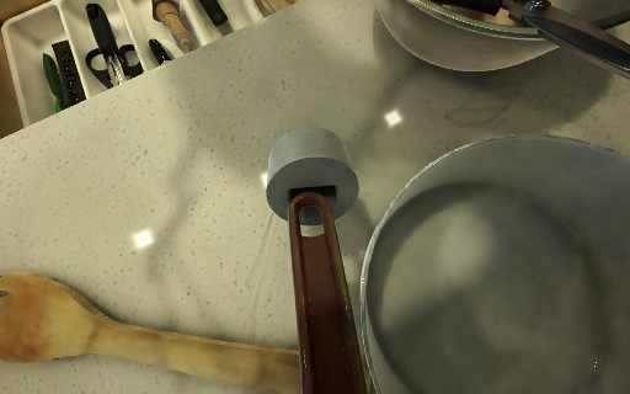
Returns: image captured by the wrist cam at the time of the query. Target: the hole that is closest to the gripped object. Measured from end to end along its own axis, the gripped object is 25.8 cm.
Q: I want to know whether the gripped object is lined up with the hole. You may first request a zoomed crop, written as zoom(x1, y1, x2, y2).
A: zoom(150, 120, 390, 360)
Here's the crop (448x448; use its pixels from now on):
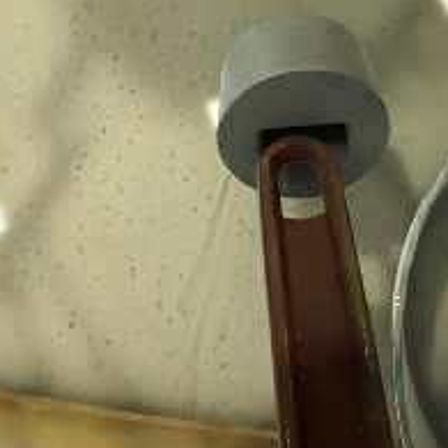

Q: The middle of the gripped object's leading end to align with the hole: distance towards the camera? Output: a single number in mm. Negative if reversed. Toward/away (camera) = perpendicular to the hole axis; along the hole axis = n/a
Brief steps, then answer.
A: Leading end at (293, 139), hole at (304, 142)
Gap along the axis ≈ 1.4 mm
Pushed straight in, it lands at (292, 135)
Its miss has a component of 7.6 px nearer to the camera
Scale that way ≈ 2.82 px/mm
Offset = 7.6 / 2.82 = 2.7 mm
So: -2.7

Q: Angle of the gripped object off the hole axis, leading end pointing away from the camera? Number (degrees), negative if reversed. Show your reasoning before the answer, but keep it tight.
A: If it were straight, the gripped object would be seen about 42° from end-on
It's seen about 56° from end-on
Its tail end leans 56 - 42 = 14° further from the camera, so its leading end points nearer to the camera
So: -14

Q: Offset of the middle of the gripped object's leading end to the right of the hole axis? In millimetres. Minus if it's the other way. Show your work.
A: Leading end at (293, 139), hole at (304, 142)
Gap along the axis ≈ 1.4 mm
Pushed straight in, it lands at (292, 135)
Its miss has a component of 10.9 px to the left
Scale that way ≈ 3.78 px/mm
Offset = 10.9 / 3.78 = 2.9 mm
So: -2.9

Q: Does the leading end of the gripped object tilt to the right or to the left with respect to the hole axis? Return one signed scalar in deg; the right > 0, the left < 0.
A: -1
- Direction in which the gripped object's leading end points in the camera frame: [-0.12, -0.83, 0.55]
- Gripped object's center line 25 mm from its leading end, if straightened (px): (301, 214)
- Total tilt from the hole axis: 14 degrees
